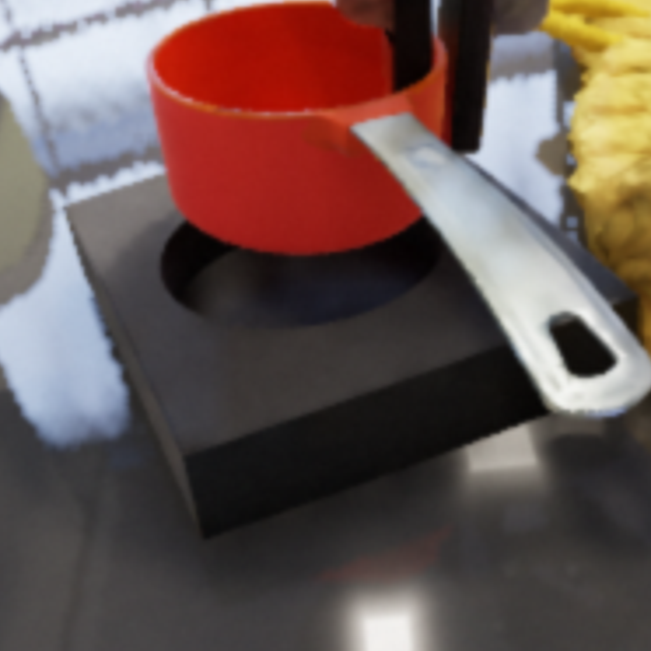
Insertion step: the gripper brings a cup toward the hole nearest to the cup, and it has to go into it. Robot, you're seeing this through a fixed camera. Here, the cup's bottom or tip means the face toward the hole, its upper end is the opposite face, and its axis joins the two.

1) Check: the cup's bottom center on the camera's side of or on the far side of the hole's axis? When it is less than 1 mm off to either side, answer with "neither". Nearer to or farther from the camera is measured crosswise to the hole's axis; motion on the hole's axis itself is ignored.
far side
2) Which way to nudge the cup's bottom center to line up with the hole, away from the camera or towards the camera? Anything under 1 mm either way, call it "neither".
towards
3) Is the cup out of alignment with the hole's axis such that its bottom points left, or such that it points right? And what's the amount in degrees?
left, 6°
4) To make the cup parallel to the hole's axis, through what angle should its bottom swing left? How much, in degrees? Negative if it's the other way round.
-6
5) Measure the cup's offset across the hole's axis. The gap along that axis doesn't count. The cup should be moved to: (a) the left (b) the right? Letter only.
a
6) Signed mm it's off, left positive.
-3.0 mm
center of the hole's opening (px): (299, 241)
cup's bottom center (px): (303, 185)
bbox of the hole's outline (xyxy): [159, 173, 444, 328]
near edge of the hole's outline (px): (311, 326)
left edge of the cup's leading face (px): (171, 194)
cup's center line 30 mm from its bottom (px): (295, 61)
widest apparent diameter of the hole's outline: 286 px
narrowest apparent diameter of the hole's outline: 151 px
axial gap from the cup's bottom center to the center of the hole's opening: 10.0 mm
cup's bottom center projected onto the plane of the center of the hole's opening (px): (310, 224)
